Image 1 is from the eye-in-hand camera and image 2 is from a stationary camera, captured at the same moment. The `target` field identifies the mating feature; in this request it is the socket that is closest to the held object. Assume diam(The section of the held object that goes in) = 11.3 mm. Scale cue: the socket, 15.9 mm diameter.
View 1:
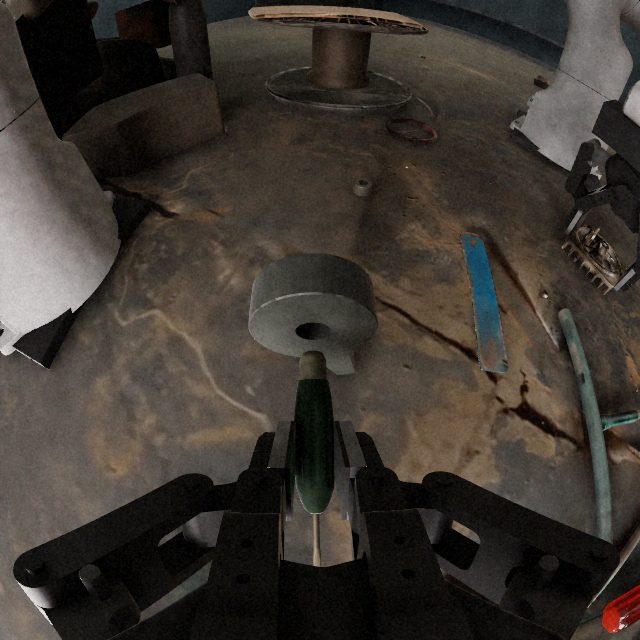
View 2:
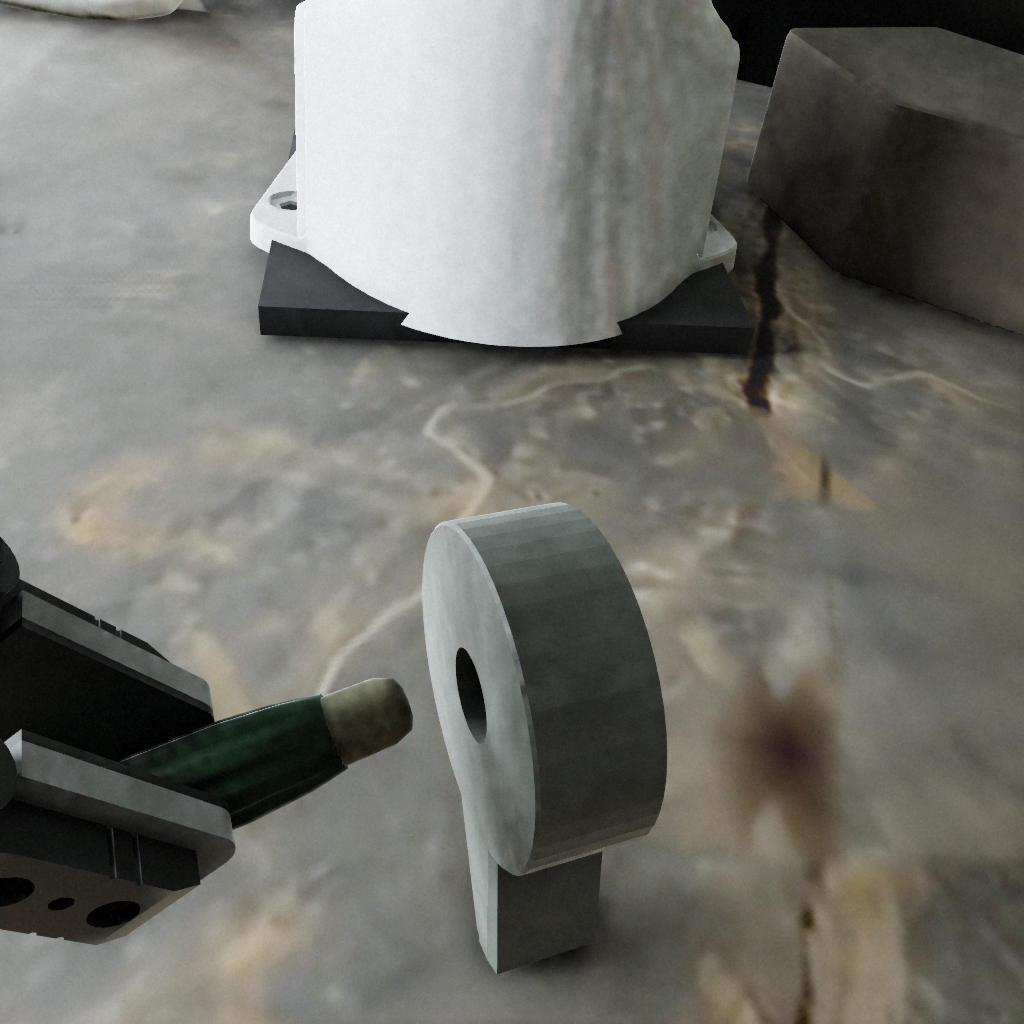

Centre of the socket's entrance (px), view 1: (313, 331)
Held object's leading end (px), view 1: (312, 351)
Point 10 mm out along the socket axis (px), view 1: (313, 352)
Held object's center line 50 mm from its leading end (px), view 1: (314, 470)
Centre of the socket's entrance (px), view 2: (470, 695)
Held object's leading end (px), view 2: (408, 701)
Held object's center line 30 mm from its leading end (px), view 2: (225, 774)
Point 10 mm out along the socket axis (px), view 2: (411, 709)
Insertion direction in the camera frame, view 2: [0.93, -0.16, 0.32]
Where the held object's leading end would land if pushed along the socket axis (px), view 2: (470, 687)
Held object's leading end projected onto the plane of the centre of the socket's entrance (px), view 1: (312, 329)
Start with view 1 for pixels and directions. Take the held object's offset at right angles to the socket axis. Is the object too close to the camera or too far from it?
Too close
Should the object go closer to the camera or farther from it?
Farther
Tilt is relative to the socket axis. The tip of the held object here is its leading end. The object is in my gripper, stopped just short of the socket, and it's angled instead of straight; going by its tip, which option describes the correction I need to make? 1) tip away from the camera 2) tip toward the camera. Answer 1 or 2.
1
